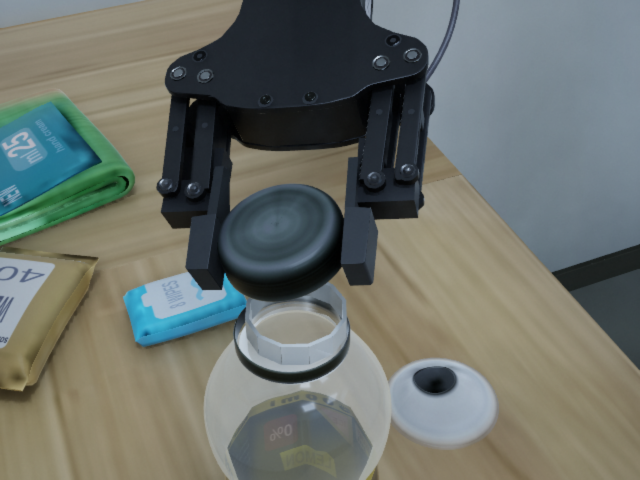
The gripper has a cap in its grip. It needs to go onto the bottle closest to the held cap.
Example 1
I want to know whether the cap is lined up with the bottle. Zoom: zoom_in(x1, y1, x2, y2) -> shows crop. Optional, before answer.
zoom_in(140, 130, 410, 400)
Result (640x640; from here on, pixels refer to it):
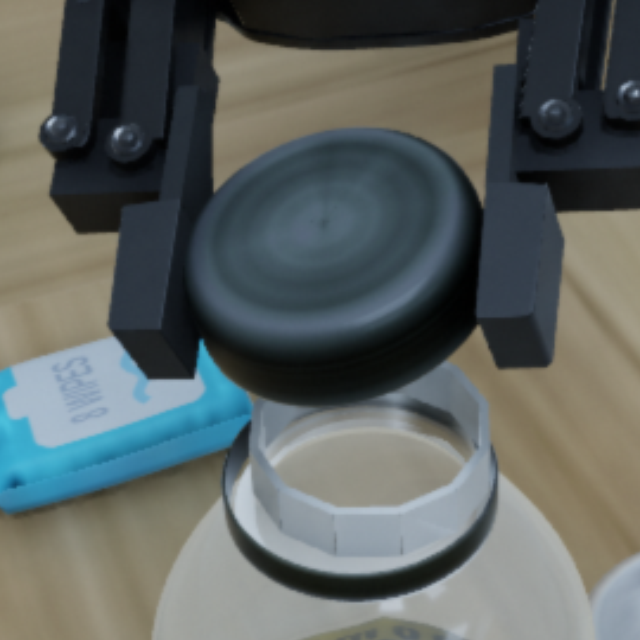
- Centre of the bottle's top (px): (368, 425)
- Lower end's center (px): (348, 289)
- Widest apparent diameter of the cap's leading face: 307 px
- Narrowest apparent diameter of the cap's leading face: 216 px
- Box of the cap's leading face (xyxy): [202, 179, 498, 409]
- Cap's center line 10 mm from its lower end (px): (329, 239)
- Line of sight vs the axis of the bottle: 45°
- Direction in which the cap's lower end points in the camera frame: [0.23, 0.67, 0.71]
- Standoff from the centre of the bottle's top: 27.8 mm
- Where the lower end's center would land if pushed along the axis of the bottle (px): (355, 434)
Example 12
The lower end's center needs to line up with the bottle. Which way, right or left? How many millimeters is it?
2.0 mm right
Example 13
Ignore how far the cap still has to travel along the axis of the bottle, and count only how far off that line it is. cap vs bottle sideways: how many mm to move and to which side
2.0 mm, right
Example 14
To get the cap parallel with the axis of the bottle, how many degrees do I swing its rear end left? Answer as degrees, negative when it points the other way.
-13
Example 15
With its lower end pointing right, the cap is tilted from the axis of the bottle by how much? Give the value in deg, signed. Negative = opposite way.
13
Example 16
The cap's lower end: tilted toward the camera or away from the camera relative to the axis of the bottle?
Away
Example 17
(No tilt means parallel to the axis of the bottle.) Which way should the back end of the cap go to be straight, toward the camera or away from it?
Away from the camera, by 5°.
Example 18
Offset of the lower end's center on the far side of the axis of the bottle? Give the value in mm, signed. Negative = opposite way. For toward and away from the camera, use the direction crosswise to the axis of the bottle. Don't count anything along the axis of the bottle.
-1.6
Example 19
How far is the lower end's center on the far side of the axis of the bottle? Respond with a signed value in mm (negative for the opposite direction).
-1.6
